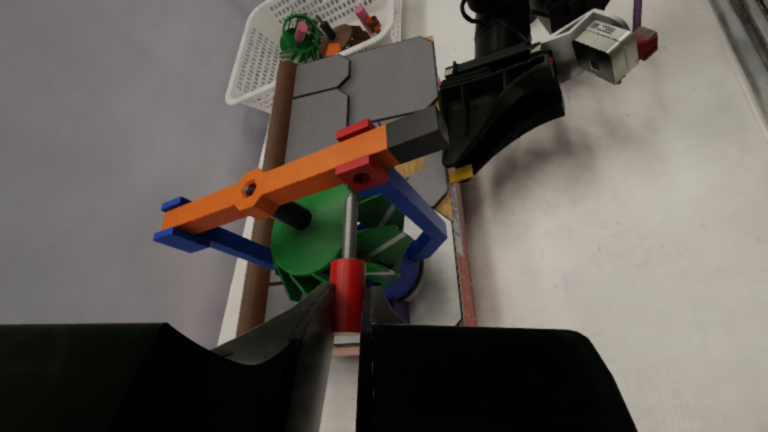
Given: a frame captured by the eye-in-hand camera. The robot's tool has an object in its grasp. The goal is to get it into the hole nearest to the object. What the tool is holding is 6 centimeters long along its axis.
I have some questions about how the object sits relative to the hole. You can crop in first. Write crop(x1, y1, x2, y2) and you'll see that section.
crop(290, 160, 390, 260)
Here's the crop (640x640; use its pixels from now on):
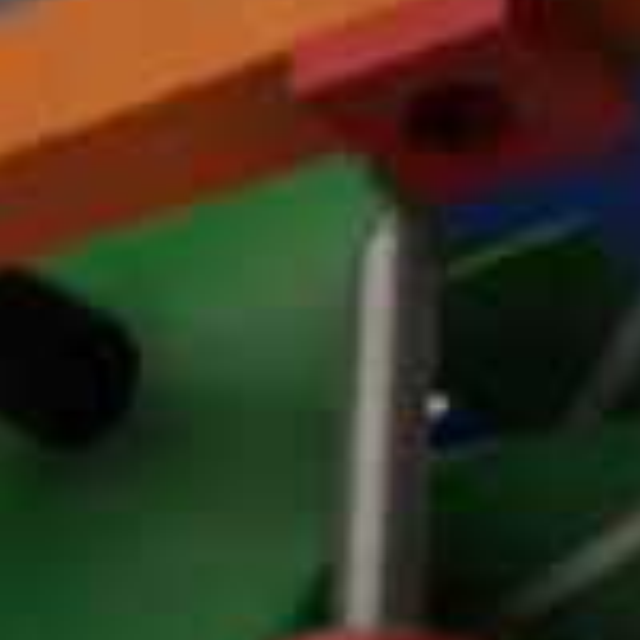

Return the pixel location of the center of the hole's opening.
(462, 119)

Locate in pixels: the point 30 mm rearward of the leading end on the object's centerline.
(376, 630)

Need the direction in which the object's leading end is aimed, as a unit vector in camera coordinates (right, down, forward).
[0.00, -0.91, 0.41]

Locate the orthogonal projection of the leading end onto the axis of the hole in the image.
(463, 225)

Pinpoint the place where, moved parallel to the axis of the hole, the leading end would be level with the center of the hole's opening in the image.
(393, 112)

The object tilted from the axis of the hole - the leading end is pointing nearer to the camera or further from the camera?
nearer

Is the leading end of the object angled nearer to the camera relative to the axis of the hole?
yes

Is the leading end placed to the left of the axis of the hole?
yes
